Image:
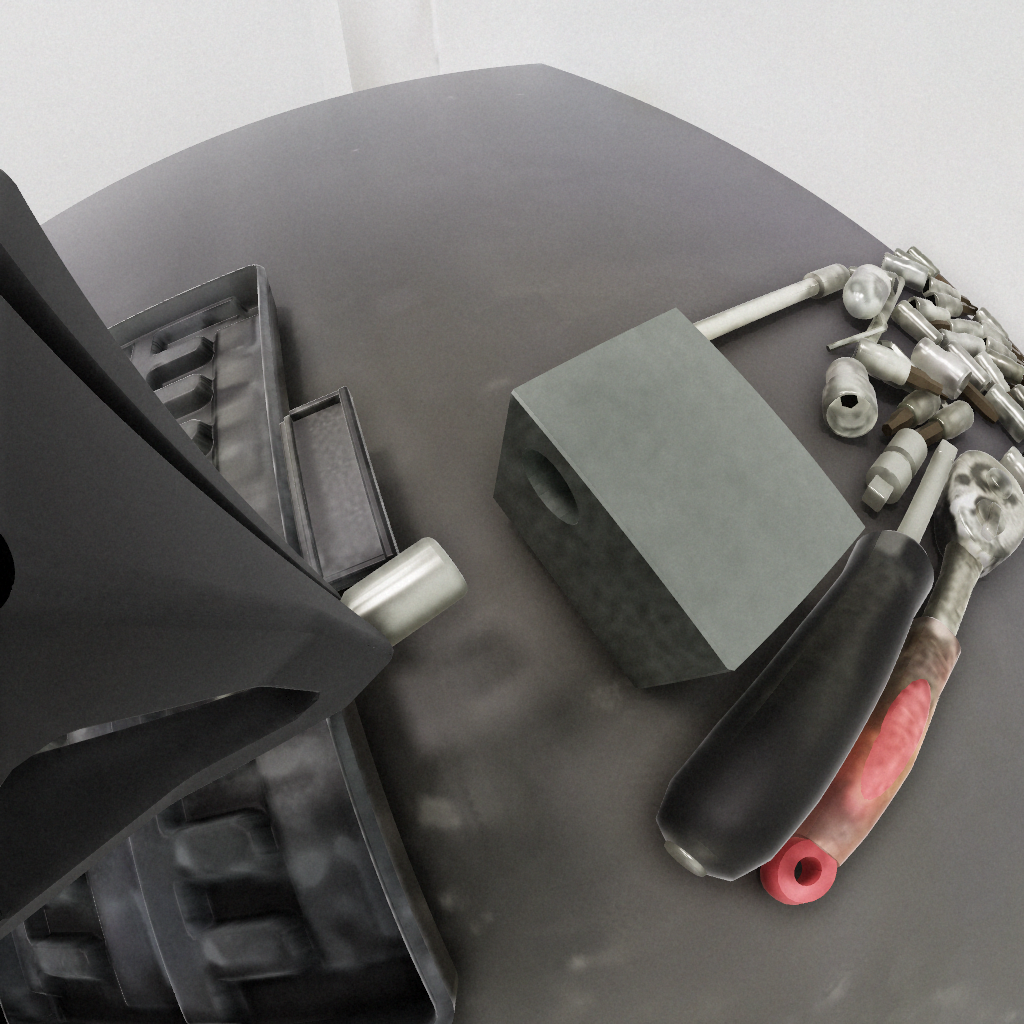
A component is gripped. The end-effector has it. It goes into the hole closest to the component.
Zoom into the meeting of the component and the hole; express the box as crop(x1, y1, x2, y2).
crop(310, 390, 680, 760)
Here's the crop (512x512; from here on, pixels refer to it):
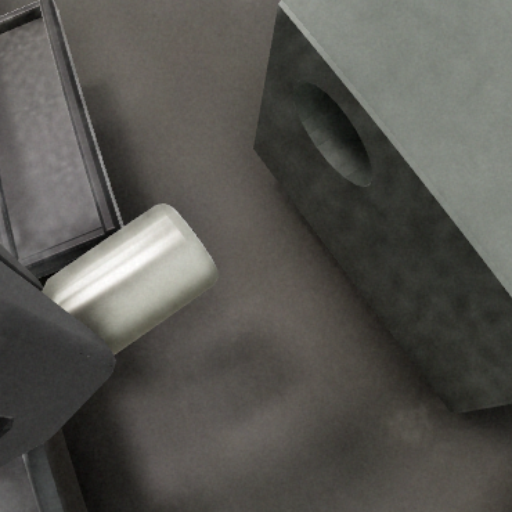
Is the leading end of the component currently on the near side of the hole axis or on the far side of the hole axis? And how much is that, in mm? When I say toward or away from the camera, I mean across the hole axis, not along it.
0.1 mm to the near side
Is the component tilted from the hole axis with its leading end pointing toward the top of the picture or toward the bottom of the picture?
Up
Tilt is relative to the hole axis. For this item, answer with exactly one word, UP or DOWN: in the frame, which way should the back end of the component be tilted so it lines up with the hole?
UP
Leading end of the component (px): (193, 238)
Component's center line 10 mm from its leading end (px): (122, 289)
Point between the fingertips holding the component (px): (42, 359)
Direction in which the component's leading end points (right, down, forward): [0.78, -0.56, 0.27]
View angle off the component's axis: 83°
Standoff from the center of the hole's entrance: 21.1 mm
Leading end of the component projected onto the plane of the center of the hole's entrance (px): (338, 144)
